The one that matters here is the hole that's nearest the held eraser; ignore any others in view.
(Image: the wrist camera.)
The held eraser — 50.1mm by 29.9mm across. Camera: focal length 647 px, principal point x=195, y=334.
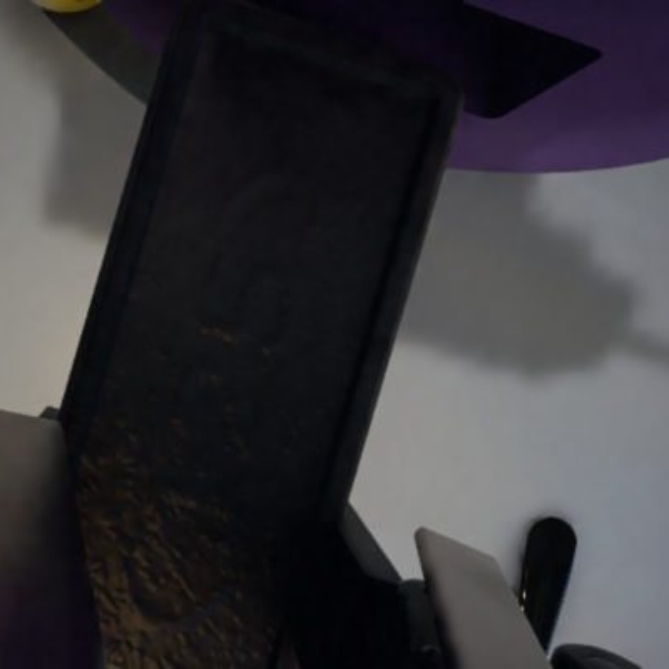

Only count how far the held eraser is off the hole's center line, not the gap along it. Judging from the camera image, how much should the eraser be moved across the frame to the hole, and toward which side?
13.4 mm toward the right
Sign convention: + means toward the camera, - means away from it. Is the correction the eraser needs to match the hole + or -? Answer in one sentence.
The correction is +.
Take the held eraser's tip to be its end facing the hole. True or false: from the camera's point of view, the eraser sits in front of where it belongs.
False
